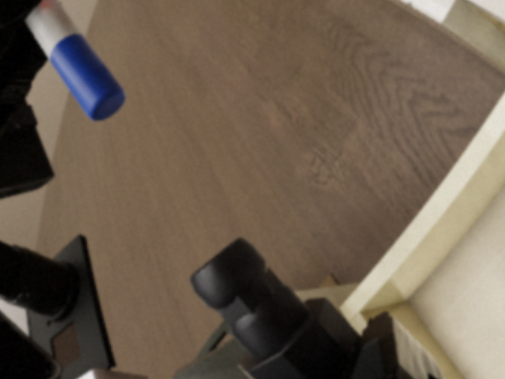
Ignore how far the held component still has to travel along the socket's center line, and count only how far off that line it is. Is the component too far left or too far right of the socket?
right
